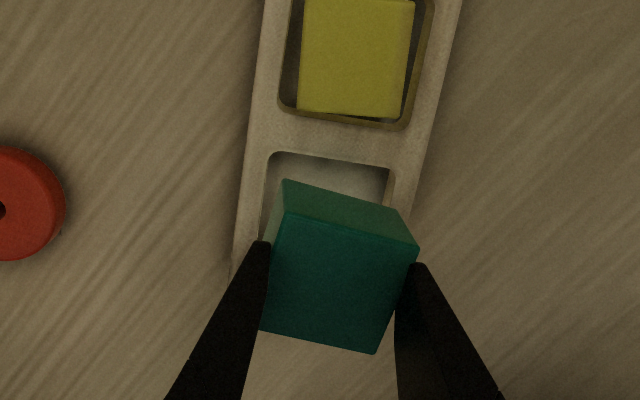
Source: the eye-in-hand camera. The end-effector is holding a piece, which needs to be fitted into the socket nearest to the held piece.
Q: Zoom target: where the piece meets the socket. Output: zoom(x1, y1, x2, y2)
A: zoom(220, 100, 460, 340)
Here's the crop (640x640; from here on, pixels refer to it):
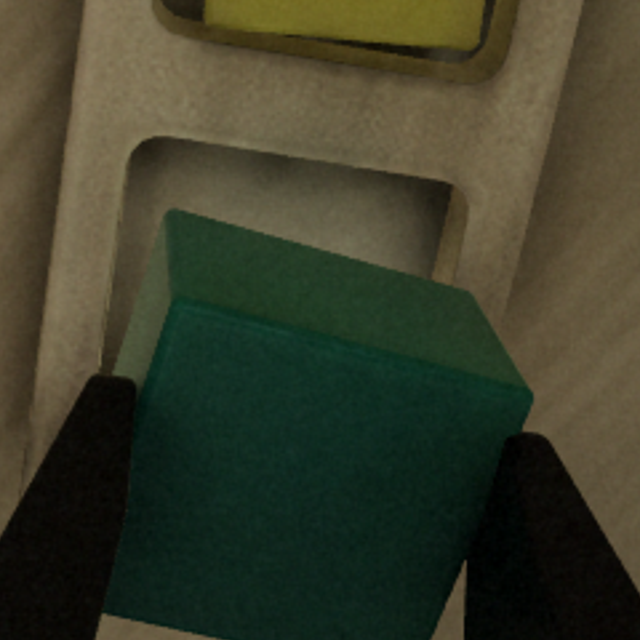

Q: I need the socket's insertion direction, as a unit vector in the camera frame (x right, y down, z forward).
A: [-0.03, -0.33, 0.94]

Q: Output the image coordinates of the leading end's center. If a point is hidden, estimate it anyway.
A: [275, 383]

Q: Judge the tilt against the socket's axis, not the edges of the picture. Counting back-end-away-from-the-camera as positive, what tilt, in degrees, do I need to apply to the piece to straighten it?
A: -2 degrees

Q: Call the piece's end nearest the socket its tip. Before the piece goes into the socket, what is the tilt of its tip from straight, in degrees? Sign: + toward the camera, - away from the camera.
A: +2°

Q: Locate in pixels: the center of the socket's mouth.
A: [274, 317]

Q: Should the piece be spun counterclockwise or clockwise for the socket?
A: Counterclockwise

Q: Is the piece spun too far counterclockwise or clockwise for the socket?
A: Clockwise

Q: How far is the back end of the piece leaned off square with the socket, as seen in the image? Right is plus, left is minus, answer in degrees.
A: 4°

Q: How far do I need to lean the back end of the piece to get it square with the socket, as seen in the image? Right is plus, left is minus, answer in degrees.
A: -4°

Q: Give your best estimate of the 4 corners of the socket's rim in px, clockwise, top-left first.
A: [131, 129], [476, 186], [405, 488], [84, 441]

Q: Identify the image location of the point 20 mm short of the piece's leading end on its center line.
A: [296, 479]

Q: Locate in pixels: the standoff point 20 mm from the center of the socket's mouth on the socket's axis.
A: [281, 386]

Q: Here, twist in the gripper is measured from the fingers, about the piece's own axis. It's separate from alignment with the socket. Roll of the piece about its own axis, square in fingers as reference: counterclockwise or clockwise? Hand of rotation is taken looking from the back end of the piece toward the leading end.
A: clockwise

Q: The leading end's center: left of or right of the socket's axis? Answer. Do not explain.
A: left

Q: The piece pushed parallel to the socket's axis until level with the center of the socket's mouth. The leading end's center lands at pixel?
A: [269, 317]

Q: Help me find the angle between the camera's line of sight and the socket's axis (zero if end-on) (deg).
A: 21°

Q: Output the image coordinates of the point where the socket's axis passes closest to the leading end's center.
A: [281, 383]

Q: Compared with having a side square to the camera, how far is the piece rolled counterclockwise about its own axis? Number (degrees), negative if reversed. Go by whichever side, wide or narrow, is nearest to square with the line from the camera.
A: -30

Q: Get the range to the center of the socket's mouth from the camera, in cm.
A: 16.6 cm
